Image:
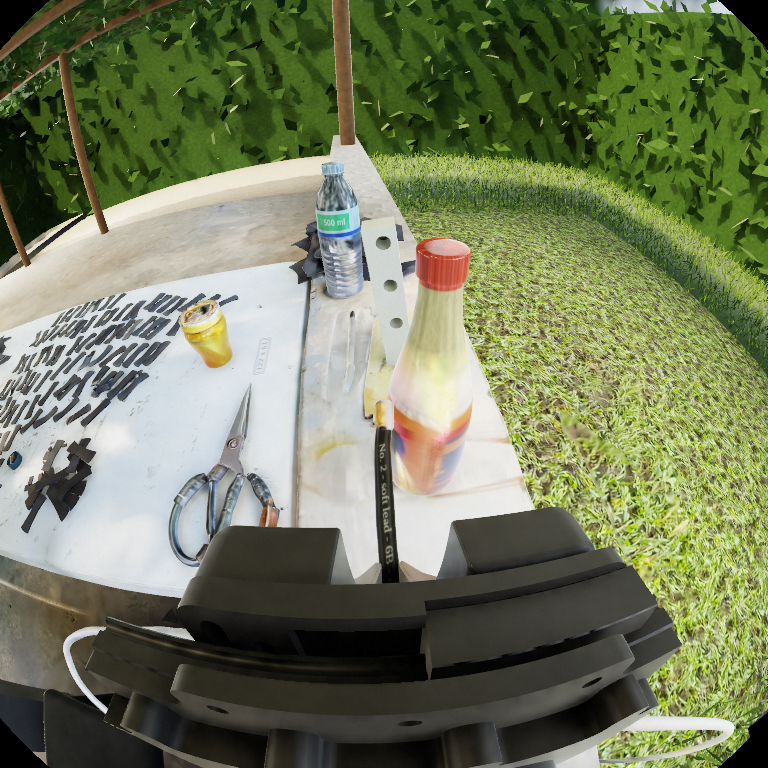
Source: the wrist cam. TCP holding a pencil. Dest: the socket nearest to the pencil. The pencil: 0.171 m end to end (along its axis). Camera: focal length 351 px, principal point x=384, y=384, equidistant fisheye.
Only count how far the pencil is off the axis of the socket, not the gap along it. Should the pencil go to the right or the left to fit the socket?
It should go to the right.
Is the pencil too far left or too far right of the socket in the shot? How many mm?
Left, 8 mm
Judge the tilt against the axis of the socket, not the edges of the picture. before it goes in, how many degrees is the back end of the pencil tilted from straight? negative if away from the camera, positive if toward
+3°
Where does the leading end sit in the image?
x=384, y=405
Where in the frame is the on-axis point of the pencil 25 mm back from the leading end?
x=385, y=435
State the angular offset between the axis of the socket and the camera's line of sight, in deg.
29°
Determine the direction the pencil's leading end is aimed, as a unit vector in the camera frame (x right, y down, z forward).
[-0.03, -0.67, 0.74]
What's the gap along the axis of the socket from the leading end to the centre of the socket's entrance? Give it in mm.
153 mm
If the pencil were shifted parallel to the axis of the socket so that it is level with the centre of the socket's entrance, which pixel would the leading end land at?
x=381, y=285
